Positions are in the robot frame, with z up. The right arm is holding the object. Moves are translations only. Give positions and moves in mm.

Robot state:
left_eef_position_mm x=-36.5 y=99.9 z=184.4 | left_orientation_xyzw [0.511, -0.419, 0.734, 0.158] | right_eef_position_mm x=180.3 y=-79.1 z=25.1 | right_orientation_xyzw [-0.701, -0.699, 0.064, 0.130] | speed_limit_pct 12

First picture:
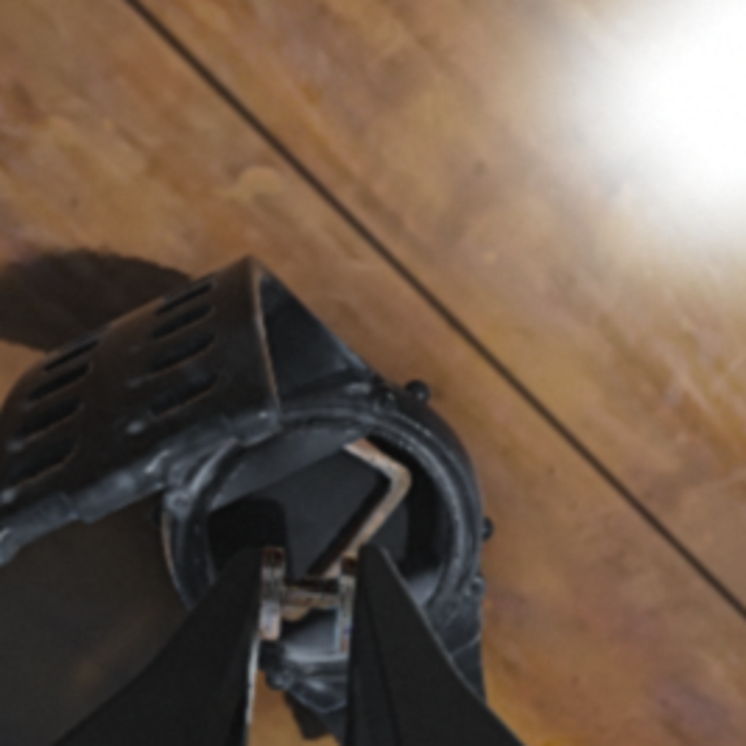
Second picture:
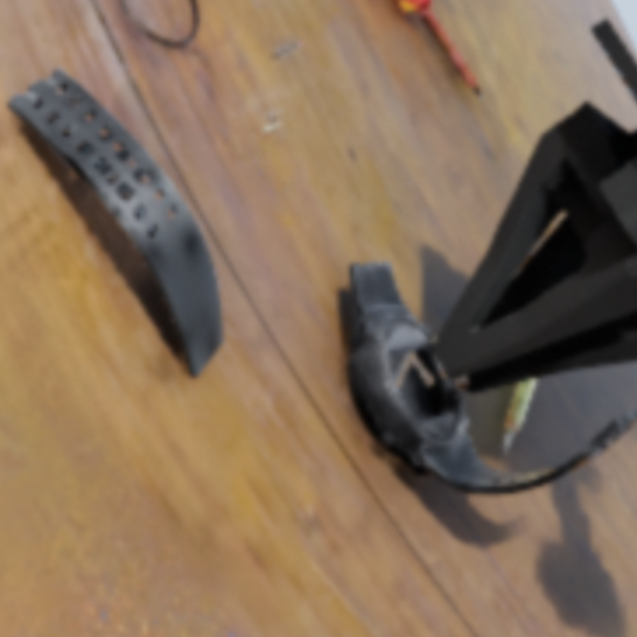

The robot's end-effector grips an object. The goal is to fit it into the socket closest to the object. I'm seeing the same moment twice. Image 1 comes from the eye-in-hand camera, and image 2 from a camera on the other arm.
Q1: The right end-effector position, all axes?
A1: x=180.3 y=-79.1 z=25.1
